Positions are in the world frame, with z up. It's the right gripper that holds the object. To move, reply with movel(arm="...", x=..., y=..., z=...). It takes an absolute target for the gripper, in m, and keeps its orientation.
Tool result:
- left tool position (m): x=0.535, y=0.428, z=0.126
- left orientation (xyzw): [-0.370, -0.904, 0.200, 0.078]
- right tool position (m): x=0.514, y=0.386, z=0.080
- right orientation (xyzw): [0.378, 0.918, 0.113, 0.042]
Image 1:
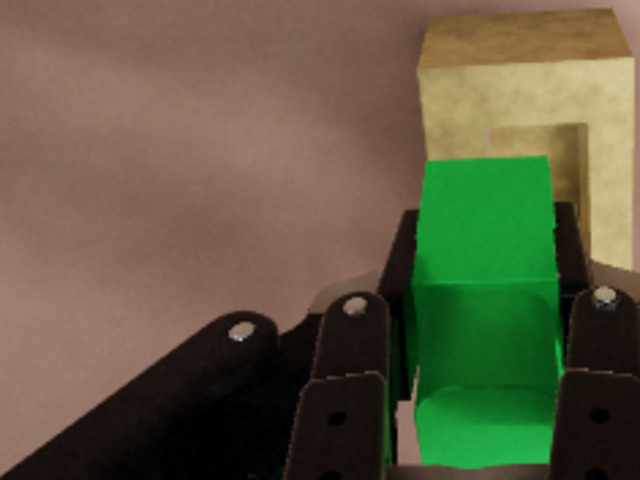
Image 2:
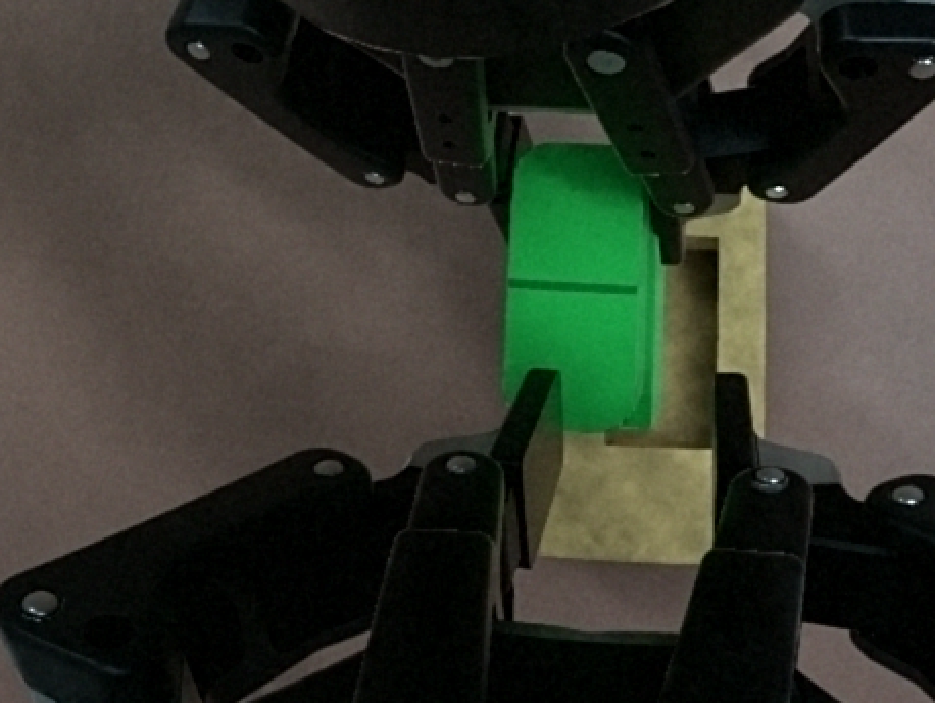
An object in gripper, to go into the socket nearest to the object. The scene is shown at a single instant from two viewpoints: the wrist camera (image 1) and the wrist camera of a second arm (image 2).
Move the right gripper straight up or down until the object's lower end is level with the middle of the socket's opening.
movel(arm="right", x=0.514, y=0.386, z=0.051)
